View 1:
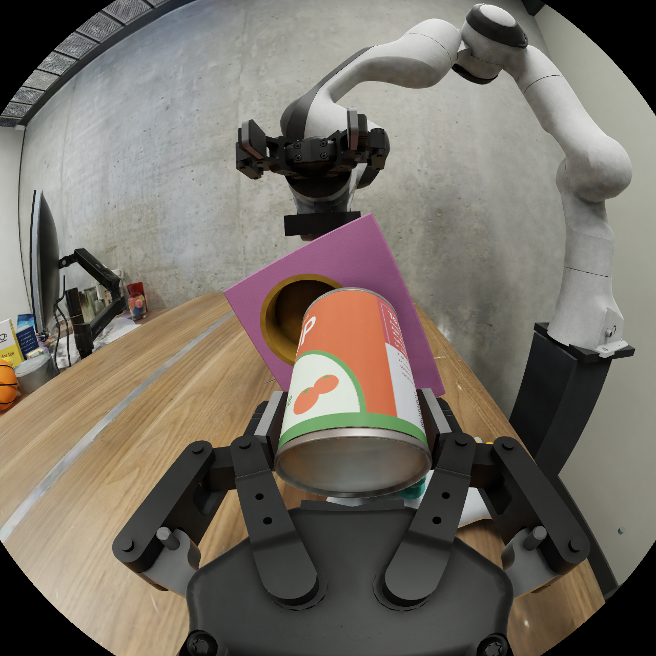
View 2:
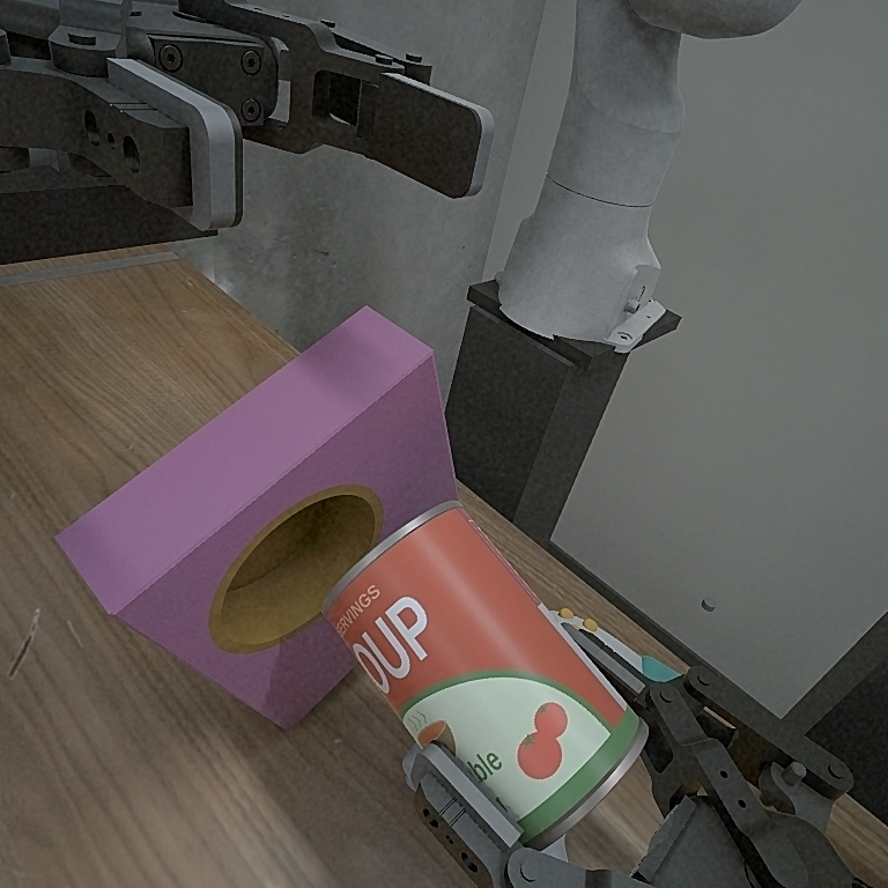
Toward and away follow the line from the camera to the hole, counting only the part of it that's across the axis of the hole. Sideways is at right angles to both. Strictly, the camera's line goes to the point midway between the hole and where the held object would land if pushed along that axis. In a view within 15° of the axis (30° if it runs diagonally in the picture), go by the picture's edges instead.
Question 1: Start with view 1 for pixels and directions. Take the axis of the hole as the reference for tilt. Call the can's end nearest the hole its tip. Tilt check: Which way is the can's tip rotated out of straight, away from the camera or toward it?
The tip is rotated 16° toward the camera.

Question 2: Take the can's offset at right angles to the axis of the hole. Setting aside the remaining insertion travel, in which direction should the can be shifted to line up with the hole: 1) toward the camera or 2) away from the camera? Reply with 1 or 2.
2

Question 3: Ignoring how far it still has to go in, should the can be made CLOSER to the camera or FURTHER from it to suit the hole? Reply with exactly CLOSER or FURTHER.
FURTHER

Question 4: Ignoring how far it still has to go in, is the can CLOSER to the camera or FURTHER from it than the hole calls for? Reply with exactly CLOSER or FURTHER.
CLOSER

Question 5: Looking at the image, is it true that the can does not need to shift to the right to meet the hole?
Yes

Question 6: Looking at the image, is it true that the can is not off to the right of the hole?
No

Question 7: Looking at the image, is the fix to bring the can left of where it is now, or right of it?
The fix is to bring it left.

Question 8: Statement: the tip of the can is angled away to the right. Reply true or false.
false
